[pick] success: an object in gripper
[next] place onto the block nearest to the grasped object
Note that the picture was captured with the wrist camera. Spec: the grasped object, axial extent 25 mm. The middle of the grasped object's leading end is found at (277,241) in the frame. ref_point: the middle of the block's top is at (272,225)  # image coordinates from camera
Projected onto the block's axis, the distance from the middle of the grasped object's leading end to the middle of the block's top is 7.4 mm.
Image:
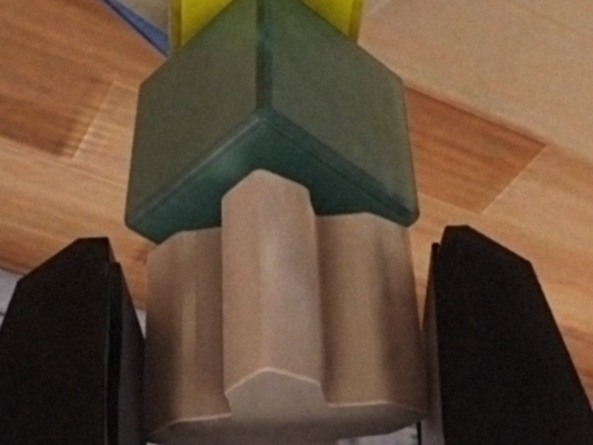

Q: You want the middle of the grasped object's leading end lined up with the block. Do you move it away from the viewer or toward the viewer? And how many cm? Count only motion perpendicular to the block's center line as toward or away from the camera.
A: Away, 0.5 cm
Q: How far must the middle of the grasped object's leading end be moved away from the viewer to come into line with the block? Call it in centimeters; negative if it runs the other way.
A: +0.5
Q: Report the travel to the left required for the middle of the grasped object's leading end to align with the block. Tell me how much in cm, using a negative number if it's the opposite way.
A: +0.1
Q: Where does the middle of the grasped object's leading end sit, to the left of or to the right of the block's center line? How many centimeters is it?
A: Right, 0.1 cm
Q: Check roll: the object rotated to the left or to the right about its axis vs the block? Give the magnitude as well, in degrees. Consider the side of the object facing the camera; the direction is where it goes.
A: Left, 5.8 deg
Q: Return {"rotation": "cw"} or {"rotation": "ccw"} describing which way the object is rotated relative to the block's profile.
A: {"rotation": "ccw"}
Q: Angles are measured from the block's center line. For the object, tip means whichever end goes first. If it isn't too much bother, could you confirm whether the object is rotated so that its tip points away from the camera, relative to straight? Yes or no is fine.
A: No
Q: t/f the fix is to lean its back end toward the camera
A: true
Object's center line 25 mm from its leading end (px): (286,428)
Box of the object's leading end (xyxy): [143, 165, 415, 303]
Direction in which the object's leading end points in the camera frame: [-0.05, -0.86, 0.52]
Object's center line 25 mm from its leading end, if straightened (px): (281,409)
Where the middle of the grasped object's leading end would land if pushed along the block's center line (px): (277,199)
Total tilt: 10.9 deg
